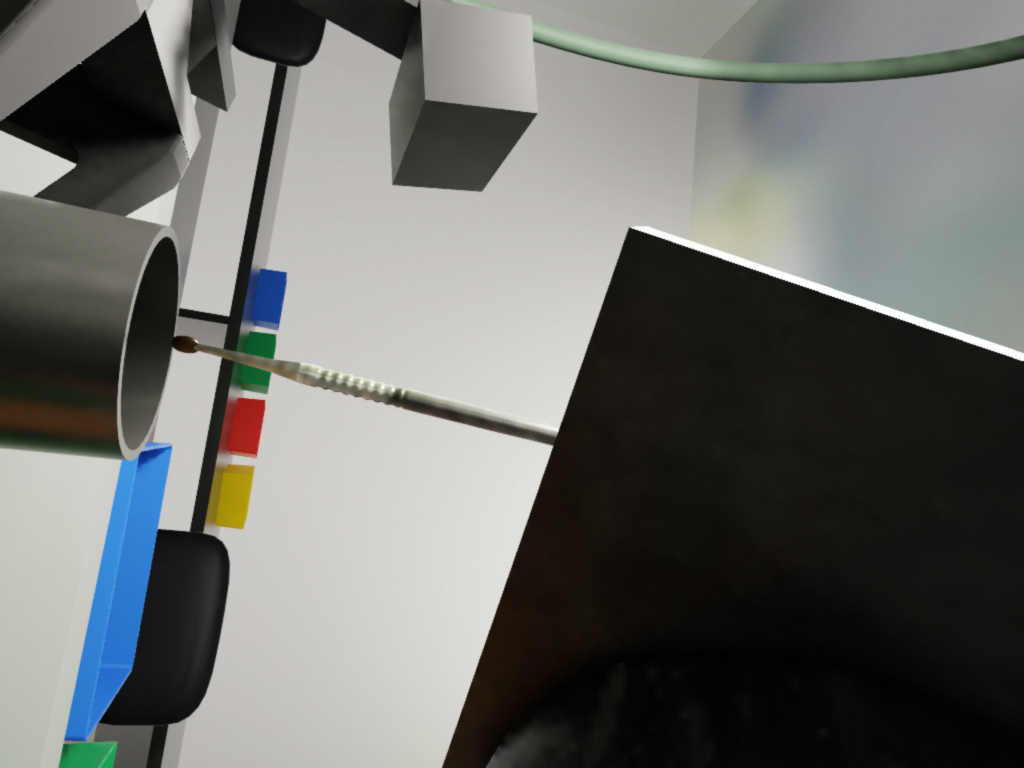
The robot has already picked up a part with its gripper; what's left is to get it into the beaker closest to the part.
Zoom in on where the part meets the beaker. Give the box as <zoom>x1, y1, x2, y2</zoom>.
<zoom>0, 120, 430, 550</zoom>
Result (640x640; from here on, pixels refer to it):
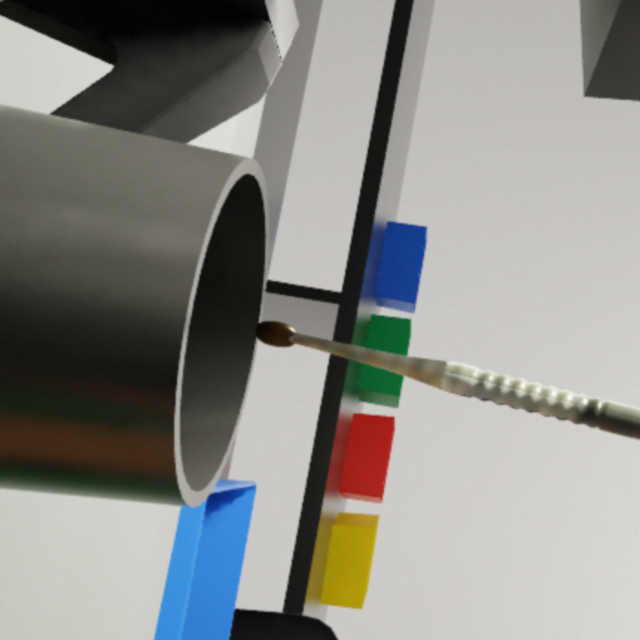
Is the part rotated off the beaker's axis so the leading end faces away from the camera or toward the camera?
away
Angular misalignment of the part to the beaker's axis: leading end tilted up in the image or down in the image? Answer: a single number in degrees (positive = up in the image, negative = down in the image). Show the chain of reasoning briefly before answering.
Leading end at (256, 329)
30 mm back along its center line: (487, 387)
If it were straight, that would be at (493, 367)
The difference has a component of 20.8 px down in the image
At about 7.39 px/mm, that's 20.8 / 7.39 = 2.8 mm
Its back end leans asin(2.8 / 30) = 5° that way, so its leading end points up in the image
Answer: 5
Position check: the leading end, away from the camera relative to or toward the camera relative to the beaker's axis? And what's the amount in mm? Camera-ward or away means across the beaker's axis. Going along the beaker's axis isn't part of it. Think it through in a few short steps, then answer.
Leading end at (256, 329), beaker at (227, 332)
Gap along the axis ≈ 4.0 mm
Pushed straight in, it lands at (222, 324)
Its miss has a component of 6.6 px toward the camera
Scale that way ≈ 1.64 px/mm
Offset = 6.6 / 1.64 = 4.0 mm
Answer: toward, 4.0 mm
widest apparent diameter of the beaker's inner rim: 321 px
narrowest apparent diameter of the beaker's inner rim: 69 px
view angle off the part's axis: 70°
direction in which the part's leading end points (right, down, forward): [-0.96, -0.25, -0.12]
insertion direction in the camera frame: [-0.94, -0.15, -0.30]
